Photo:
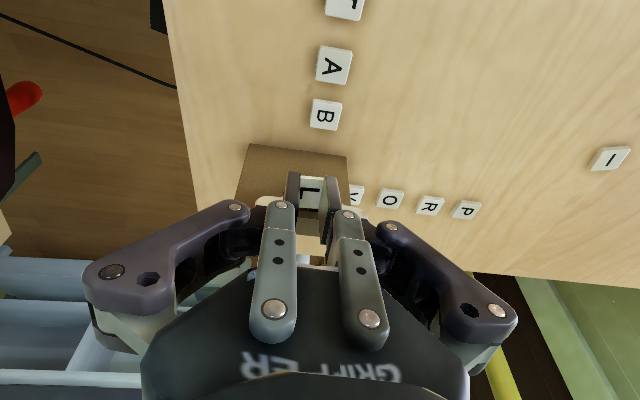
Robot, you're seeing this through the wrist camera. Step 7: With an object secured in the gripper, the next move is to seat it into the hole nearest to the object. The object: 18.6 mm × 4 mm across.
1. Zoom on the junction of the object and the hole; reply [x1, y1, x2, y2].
[250, 160, 350, 260]
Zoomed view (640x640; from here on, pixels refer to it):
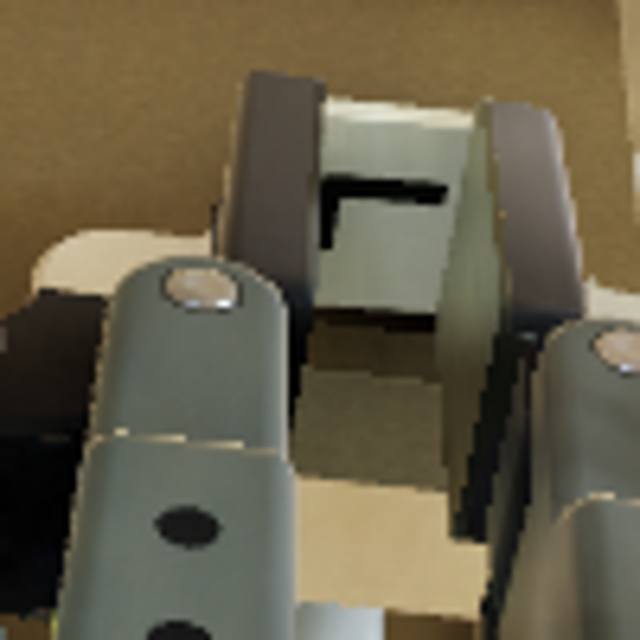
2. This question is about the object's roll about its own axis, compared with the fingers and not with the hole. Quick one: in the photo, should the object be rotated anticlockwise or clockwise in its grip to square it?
It should be rotated clockwise in its grip.
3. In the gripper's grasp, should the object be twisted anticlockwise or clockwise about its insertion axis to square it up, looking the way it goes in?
Clockwise
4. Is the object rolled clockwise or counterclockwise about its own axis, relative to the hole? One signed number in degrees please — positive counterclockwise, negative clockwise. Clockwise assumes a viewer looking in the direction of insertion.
7
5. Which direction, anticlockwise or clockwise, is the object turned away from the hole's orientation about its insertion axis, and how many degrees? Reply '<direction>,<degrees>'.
anticlockwise,7
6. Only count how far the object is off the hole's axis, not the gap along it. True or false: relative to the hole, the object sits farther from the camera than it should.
False
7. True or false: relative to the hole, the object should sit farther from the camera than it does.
True
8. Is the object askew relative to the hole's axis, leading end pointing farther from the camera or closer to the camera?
closer
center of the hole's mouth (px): (409, 295)
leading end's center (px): (358, 300)
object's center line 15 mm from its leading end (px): (386, 150)
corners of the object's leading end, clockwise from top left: (255, 283), (453, 297), (461, 317), (260, 303)
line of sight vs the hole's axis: 44°
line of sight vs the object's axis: 64°
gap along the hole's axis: 1.9 mm
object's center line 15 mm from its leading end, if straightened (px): (383, 183)
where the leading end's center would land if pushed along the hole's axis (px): (356, 314)
